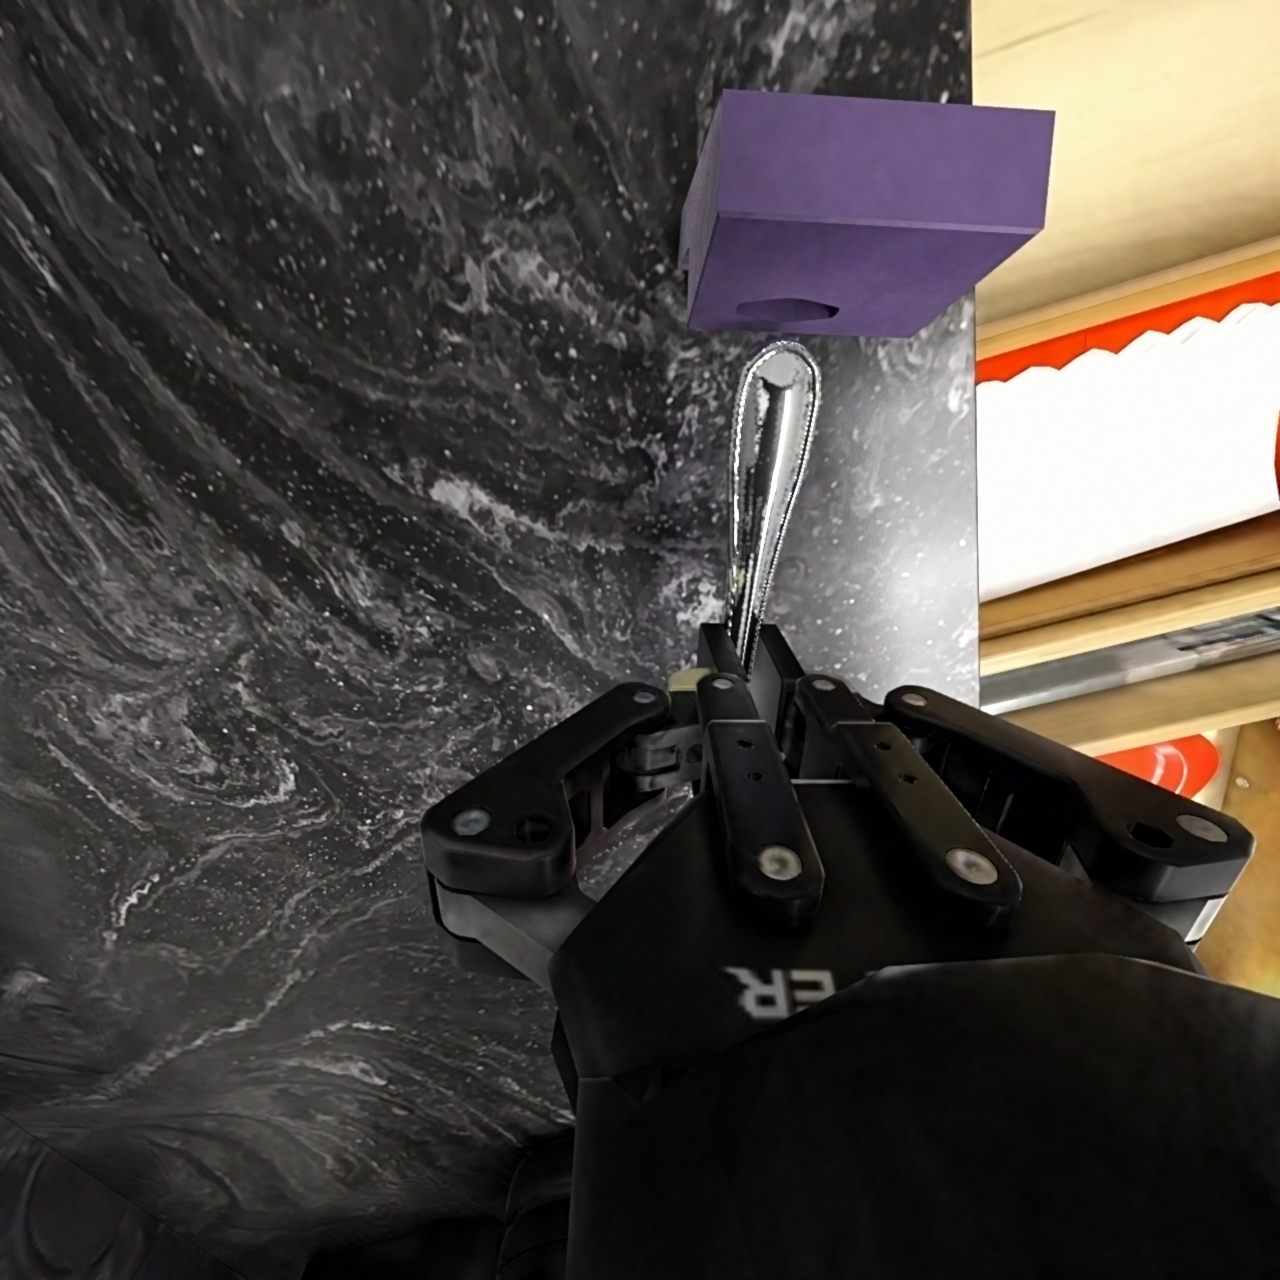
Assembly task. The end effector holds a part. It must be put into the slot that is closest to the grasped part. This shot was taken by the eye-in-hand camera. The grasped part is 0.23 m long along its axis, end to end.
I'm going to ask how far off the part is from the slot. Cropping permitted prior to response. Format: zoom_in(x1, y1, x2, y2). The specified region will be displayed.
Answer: zoom_in(620, 180, 1070, 630)
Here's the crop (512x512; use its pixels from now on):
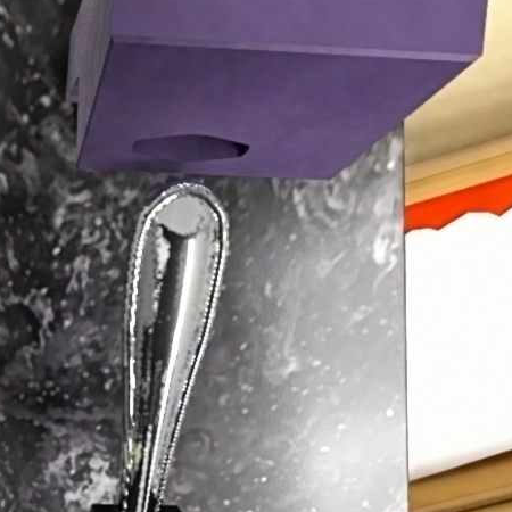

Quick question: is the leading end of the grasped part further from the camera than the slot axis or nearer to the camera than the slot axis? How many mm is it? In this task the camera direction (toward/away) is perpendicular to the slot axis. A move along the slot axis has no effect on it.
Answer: 0.2 mm nearer

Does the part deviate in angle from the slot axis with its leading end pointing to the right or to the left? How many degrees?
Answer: 5 degrees right

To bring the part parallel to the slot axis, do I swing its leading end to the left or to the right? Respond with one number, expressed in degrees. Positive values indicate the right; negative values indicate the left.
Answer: -5

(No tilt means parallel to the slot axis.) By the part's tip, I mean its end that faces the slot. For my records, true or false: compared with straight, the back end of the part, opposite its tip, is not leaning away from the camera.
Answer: False

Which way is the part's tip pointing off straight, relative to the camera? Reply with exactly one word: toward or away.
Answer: toward
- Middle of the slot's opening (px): [189, 148]
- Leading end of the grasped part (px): [187, 179]
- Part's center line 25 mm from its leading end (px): [168, 312]
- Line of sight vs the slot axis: 66 degrees
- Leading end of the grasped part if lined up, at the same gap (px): [188, 180]
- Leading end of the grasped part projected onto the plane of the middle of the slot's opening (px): [189, 148]
